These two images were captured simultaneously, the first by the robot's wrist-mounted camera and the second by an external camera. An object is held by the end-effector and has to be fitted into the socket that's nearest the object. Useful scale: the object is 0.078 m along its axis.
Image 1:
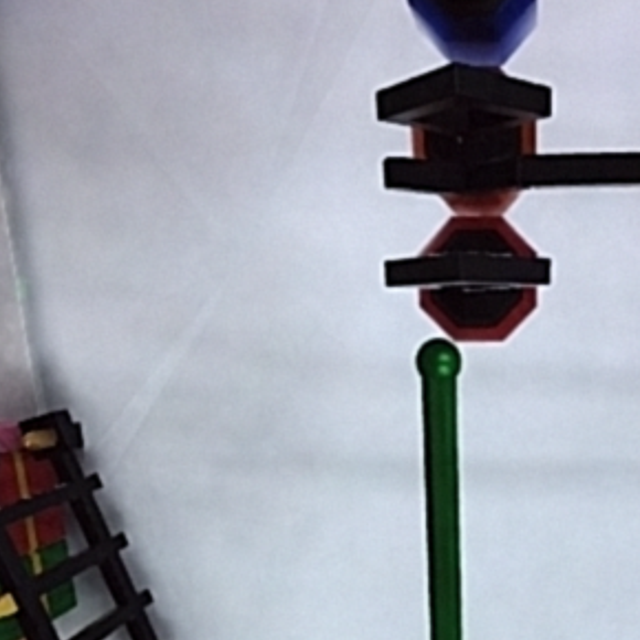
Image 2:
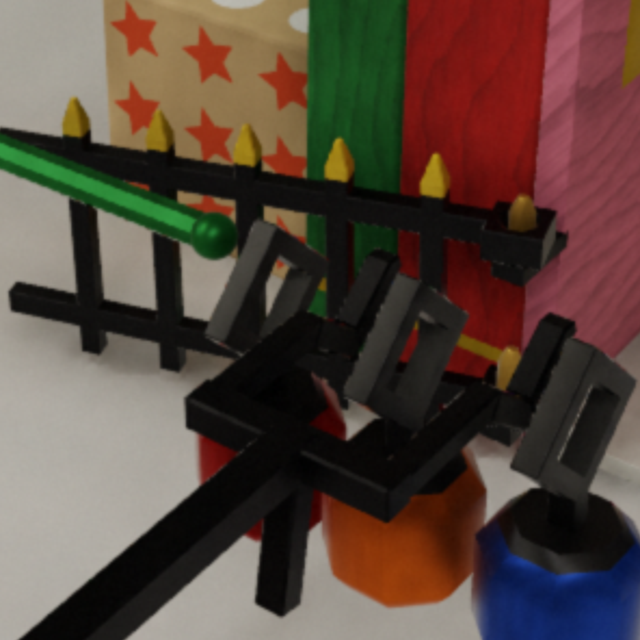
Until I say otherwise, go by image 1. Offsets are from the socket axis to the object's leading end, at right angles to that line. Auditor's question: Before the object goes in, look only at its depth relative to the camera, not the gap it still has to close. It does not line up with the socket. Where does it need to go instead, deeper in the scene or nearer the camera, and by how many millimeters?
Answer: Deeper in the scene, 2.1 mm
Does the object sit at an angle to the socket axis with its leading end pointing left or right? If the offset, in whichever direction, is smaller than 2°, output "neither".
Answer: neither
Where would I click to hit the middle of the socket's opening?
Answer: (464, 118)
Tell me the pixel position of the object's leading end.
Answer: (438, 337)
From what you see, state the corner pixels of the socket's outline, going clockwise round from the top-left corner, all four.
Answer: (409, 119), (459, 104), (519, 117), (468, 131)
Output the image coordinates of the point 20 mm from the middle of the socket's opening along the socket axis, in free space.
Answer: (468, 311)
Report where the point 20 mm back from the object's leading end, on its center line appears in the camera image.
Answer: (442, 509)
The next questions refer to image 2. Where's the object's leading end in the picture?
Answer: (233, 243)
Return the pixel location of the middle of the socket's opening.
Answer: (394, 349)
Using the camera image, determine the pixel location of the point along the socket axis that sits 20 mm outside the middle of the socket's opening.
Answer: (236, 284)
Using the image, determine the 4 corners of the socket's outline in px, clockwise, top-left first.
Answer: (395, 300), (426, 320), (393, 395), (361, 378)
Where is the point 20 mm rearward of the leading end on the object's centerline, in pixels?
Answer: (94, 189)
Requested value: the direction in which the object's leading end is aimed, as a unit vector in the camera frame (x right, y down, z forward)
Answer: [0.70, 0.30, -0.65]
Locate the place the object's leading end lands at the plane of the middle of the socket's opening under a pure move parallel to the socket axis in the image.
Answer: (413, 314)
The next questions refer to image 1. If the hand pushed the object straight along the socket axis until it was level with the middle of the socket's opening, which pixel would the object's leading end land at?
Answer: (430, 113)
